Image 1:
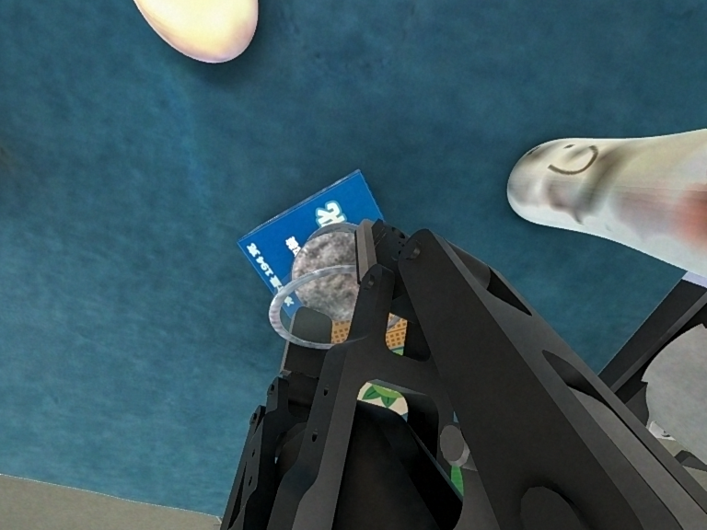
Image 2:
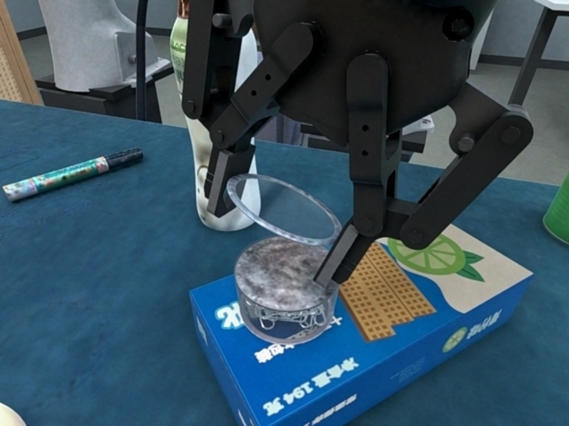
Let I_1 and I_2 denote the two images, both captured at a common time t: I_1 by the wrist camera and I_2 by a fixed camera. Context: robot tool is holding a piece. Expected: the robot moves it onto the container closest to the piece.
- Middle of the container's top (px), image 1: (340, 279)
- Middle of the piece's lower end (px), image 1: (339, 303)
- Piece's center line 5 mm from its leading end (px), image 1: (340, 312)
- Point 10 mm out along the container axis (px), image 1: (339, 286)
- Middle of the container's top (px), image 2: (287, 269)
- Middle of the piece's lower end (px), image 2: (281, 215)
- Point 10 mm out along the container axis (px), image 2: (288, 255)
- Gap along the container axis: 35.5 mm
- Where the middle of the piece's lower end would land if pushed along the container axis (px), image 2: (280, 267)
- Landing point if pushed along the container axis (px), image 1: (342, 273)
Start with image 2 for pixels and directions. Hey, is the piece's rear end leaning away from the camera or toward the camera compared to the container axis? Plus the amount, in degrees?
Away, 10°
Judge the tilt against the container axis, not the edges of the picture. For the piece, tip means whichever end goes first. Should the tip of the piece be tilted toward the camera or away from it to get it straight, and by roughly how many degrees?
Away from the camera, 10°
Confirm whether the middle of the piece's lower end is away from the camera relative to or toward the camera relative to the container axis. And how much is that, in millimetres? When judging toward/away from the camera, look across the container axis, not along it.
Away, 0.8 mm
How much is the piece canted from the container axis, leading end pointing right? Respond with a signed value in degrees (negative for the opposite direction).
-23
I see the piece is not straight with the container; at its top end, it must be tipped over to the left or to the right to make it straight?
It must be tipped to the left.
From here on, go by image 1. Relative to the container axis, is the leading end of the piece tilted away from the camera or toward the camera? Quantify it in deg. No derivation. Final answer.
Toward, 23°
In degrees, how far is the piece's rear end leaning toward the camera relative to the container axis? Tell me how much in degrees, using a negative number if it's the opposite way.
-23
